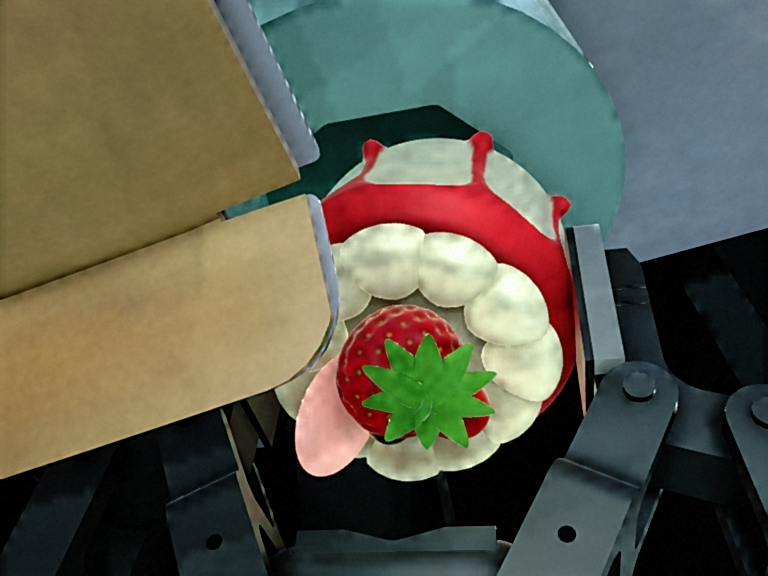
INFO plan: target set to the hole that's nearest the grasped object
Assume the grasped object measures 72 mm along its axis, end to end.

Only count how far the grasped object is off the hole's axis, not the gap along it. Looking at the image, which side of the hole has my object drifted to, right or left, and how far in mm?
Right, 8.0 mm
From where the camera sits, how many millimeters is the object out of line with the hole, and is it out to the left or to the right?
8.0 mm, to the right
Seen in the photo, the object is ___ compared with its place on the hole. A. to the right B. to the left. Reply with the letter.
A
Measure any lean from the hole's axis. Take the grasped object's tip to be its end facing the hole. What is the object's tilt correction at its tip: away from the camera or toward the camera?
The tip needs 18° toward the camera.
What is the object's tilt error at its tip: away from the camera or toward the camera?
The tip is off by 18° away from the camera.
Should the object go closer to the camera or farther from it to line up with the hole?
Farther
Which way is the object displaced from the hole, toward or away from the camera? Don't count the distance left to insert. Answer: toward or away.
toward
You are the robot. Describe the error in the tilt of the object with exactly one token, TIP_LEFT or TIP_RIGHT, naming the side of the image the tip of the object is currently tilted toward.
TIP_RIGHT
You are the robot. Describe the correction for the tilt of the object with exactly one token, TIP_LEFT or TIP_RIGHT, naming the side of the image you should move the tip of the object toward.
TIP_LEFT
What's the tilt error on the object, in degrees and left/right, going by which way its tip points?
12° right
